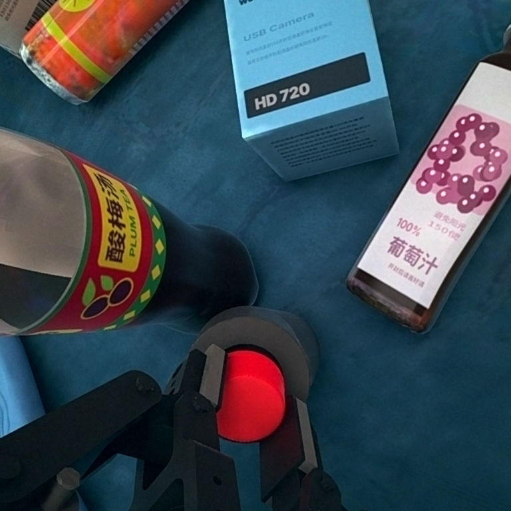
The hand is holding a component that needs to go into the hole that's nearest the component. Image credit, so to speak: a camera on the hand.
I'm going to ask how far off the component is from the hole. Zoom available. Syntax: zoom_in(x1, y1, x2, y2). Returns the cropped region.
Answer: zoom_in(190, 340, 320, 470)
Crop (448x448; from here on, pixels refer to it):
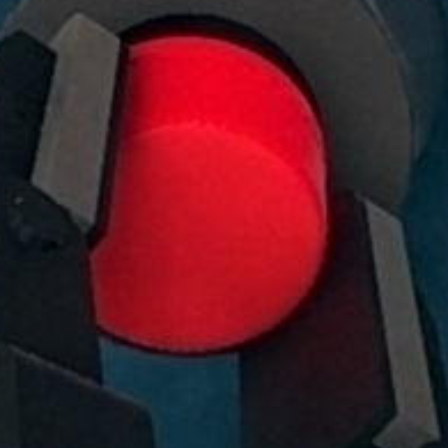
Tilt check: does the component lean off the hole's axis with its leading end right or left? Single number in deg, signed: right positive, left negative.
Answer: +0.4
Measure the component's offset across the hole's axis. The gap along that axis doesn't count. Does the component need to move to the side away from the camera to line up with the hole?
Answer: Yes
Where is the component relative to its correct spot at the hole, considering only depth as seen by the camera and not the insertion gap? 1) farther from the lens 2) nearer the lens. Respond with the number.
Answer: 2
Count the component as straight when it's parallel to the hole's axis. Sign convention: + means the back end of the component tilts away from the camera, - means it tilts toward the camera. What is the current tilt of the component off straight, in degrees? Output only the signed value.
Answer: +15.9
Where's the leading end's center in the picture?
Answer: [189, 154]
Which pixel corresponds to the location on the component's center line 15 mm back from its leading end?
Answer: [184, 233]
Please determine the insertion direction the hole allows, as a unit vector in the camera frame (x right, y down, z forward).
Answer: [-0.01, -0.04, 1.00]
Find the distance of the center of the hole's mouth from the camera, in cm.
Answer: 21.1 cm
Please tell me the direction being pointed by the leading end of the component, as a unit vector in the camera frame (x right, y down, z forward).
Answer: [0.02, -0.31, 0.95]
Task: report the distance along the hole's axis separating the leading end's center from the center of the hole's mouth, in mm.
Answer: 11 mm
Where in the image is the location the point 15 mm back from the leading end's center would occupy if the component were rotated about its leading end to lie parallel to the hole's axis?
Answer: [186, 197]
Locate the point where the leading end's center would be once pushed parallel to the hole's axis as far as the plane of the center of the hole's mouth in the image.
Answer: [190, 127]
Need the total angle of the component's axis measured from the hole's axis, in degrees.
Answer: 15.9°
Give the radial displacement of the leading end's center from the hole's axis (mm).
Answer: 2 mm
